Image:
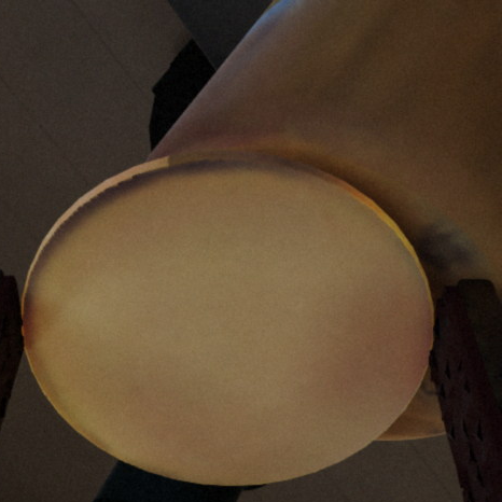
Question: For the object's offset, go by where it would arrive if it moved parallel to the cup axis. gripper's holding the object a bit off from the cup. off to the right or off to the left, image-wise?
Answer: to the left
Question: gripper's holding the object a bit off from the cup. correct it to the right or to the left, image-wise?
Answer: to the right
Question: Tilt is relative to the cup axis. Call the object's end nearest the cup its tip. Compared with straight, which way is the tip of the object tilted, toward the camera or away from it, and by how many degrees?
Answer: Away from the camera, 20°
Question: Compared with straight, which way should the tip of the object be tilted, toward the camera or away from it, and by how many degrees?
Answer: Toward the camera, 20°
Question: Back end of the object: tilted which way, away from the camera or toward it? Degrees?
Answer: Toward the camera, 20°
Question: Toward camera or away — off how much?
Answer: 7 mm toward the camera.
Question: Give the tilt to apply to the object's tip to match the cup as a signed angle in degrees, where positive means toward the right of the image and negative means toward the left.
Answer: +18°
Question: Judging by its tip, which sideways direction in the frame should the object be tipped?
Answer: Right
